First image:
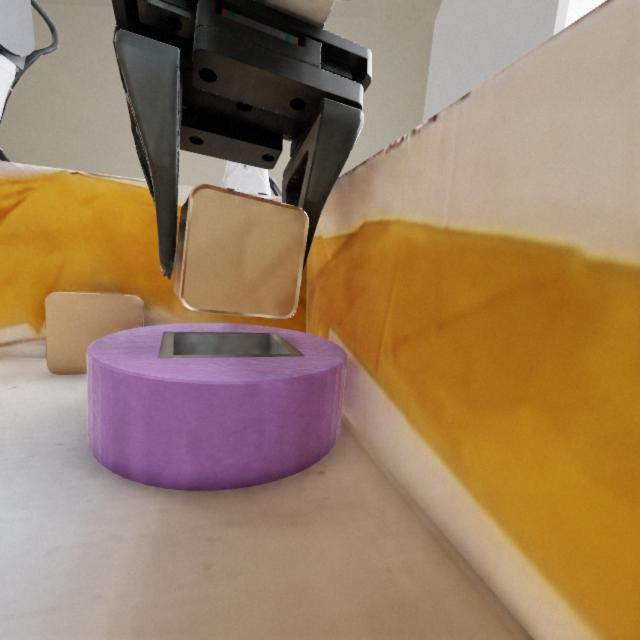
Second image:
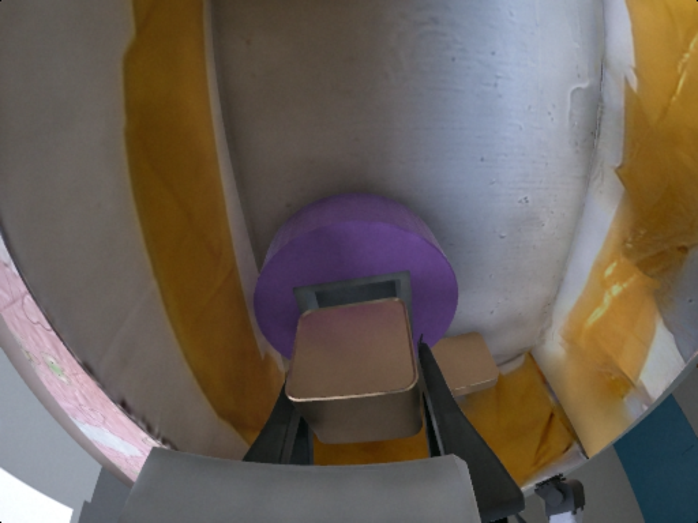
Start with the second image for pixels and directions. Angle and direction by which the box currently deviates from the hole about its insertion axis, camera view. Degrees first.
3.5° counterclockwise
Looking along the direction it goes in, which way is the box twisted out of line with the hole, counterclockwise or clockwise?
It's twisted 3.5° counterclockwise out of line.
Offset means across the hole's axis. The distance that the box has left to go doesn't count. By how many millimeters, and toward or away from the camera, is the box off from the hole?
4 mm toward the camera.
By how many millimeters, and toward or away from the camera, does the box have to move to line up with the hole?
4 mm away from the camera.
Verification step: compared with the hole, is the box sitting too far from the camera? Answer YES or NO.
NO
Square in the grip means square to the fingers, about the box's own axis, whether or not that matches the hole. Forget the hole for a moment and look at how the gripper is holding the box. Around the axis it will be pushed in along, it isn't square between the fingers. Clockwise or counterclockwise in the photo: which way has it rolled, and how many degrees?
counterclockwise, 4.5 degrees
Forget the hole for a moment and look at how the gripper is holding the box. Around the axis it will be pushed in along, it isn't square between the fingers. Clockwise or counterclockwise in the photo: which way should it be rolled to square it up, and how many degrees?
clockwise, 4.5 degrees
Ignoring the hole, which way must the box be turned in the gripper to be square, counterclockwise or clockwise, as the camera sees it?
It must be turned clockwise in the gripper.
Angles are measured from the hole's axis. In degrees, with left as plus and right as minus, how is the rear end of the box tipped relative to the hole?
+3.7°
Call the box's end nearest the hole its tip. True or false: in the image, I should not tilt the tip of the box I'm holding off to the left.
False
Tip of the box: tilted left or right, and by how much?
Right by 3.7°
